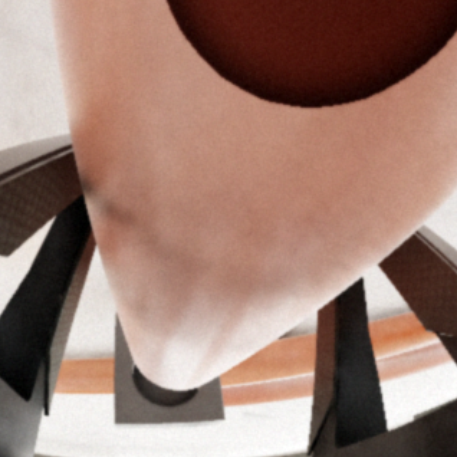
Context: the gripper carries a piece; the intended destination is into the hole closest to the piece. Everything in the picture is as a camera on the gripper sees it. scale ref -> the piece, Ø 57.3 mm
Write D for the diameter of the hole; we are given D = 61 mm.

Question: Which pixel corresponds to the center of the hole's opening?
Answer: [167, 372]
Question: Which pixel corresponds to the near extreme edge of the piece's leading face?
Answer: [163, 387]
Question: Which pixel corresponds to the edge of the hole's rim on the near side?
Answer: [156, 404]
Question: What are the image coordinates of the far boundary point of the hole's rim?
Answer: [177, 342]
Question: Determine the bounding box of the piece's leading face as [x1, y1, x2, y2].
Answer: [129, 295, 228, 390]
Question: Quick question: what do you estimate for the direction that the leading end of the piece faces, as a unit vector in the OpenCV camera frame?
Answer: [-0.13, 0.50, 0.86]
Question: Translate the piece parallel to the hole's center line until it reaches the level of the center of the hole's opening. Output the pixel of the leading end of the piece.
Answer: [164, 384]
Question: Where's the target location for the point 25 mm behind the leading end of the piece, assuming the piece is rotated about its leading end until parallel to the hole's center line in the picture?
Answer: [185, 322]
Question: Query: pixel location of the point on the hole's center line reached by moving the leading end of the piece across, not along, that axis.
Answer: [183, 323]
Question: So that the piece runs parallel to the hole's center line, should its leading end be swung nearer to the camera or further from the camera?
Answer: Nearer
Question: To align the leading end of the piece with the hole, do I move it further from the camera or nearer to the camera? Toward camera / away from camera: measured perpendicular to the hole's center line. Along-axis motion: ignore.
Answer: Further
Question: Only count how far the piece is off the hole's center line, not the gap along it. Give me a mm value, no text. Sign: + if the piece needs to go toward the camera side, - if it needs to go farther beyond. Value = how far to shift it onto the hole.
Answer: -11.7
